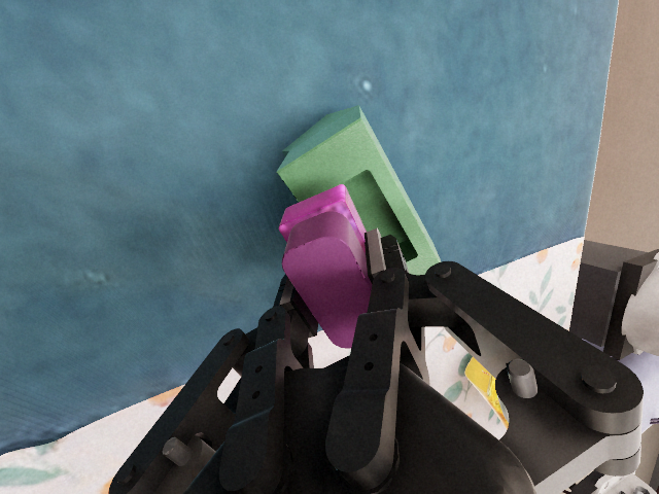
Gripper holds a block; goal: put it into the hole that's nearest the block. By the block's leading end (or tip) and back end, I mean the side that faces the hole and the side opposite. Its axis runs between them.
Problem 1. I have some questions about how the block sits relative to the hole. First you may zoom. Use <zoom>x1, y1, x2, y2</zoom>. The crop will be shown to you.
<zoom>200, 60, 480, 340</zoom>
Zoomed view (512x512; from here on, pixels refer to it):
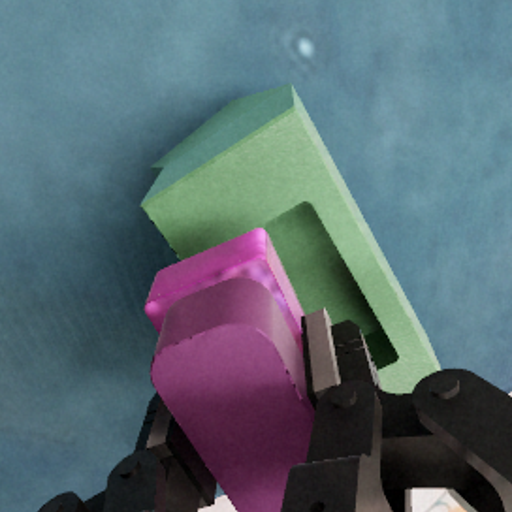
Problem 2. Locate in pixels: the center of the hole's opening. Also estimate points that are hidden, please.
(310, 309)
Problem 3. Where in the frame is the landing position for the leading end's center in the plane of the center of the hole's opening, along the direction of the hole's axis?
(259, 300)
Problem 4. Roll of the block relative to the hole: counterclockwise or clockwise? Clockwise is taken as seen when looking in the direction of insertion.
Clockwise
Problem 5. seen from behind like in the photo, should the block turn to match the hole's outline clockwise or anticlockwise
anticlockwise
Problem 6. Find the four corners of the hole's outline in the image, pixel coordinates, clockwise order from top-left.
(210, 254), (308, 198), (401, 359), (311, 400)
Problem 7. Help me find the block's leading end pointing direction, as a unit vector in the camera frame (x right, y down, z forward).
[0.04, -0.53, 0.85]
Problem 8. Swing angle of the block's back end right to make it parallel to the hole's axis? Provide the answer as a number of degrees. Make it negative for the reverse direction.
-1
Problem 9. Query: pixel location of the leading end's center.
(256, 343)
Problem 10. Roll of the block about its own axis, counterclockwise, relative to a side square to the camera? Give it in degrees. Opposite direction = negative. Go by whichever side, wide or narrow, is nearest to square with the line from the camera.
25
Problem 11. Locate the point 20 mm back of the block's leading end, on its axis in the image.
(255, 384)
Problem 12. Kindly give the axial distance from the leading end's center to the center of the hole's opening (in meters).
0.027 m
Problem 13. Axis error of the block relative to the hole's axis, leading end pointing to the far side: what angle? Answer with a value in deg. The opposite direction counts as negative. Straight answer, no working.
0
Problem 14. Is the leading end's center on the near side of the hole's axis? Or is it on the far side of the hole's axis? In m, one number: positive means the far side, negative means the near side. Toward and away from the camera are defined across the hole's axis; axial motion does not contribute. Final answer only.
-0.004
